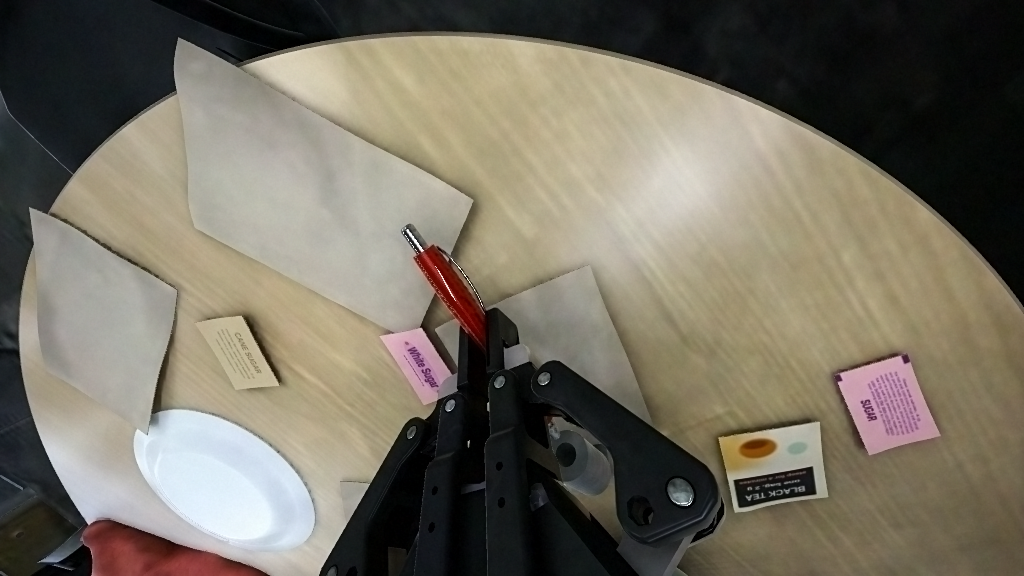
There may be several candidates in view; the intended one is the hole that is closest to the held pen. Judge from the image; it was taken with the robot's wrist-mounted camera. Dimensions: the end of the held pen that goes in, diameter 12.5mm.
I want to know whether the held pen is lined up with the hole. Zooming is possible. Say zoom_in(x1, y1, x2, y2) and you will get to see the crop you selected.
zoom_in(510, 400, 610, 500)
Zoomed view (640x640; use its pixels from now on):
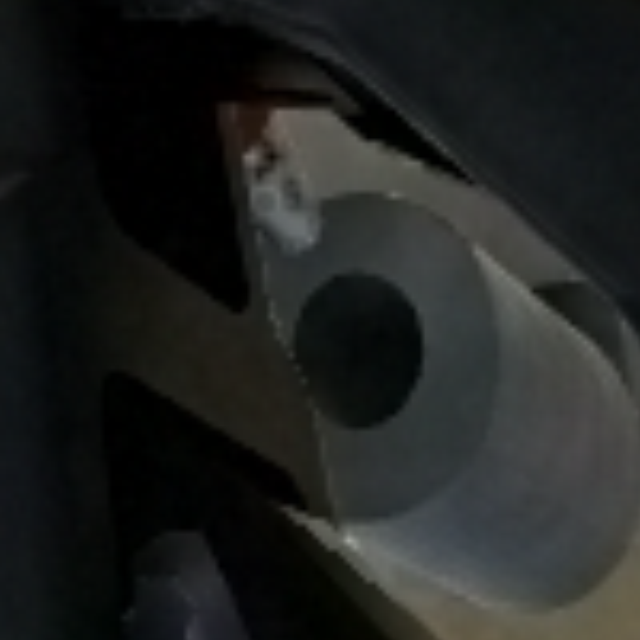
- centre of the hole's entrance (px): (356, 348)
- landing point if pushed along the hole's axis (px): (379, 290)
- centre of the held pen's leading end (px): (302, 234)
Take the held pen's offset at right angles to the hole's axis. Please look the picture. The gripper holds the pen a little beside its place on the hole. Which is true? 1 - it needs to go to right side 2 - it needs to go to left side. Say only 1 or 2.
2
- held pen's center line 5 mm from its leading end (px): (276, 197)
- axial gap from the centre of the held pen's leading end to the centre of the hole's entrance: 16.8 mm
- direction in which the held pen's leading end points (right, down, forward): [0.51, 0.80, 0.31]
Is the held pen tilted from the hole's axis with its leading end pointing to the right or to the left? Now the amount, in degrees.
right, 2°
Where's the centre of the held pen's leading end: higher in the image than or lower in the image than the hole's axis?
higher
